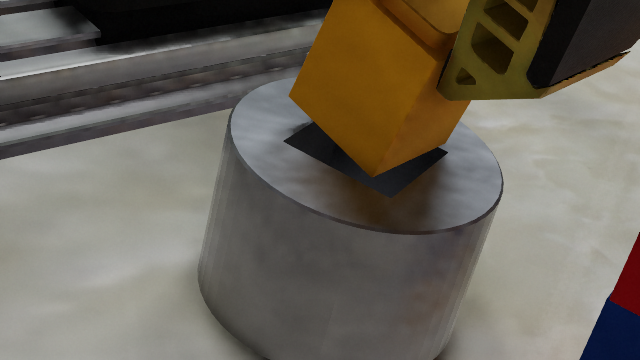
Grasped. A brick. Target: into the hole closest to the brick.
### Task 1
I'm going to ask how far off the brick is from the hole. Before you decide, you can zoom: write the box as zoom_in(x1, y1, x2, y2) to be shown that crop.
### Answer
zoom_in(190, 0, 500, 310)
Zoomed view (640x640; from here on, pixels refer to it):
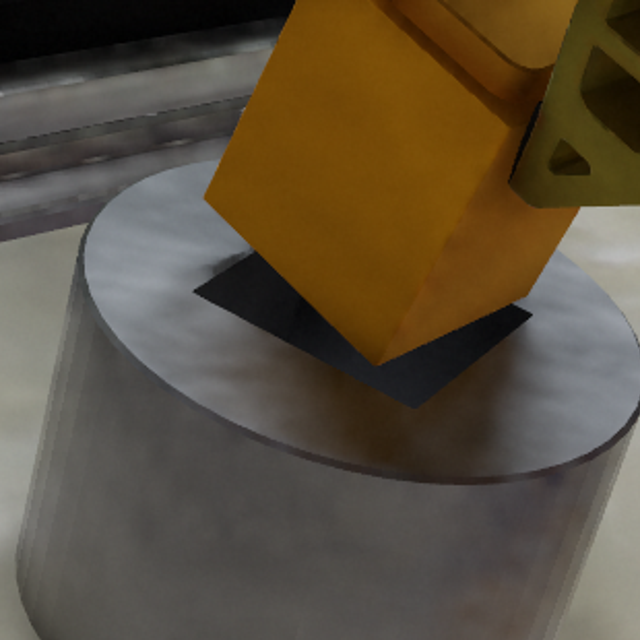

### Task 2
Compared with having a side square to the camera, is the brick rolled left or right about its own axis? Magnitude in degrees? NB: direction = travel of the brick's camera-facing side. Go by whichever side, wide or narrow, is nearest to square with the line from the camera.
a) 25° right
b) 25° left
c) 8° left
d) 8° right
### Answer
b

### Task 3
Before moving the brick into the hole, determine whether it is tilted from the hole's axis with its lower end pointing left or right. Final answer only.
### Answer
Left

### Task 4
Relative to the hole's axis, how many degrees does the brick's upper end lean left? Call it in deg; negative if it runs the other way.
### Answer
-10

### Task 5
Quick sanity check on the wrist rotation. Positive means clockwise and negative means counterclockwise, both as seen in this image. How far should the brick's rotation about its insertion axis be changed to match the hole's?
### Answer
-10°

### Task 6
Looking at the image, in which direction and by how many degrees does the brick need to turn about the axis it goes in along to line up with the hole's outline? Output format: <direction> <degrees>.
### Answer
counterclockwise 10

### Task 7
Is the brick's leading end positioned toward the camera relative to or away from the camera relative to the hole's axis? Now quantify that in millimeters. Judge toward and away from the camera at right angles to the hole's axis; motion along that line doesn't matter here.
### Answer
Away, 5.6 mm

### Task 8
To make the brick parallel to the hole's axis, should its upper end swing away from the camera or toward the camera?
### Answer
Away

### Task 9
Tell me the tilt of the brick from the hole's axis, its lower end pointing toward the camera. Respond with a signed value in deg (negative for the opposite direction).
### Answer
-7

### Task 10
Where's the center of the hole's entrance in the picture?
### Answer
(366, 303)

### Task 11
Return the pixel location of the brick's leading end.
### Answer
(367, 247)

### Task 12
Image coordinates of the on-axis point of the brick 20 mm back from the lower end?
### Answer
(431, 129)

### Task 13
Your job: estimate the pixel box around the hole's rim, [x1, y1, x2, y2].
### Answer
[190, 208, 534, 410]

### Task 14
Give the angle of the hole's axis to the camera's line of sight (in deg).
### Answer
60°

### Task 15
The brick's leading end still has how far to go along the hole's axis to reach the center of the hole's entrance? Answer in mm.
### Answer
4.6 mm

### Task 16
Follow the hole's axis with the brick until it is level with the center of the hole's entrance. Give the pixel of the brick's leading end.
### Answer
(359, 278)

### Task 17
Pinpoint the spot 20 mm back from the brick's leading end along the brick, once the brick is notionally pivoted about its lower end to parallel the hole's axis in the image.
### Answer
(406, 109)
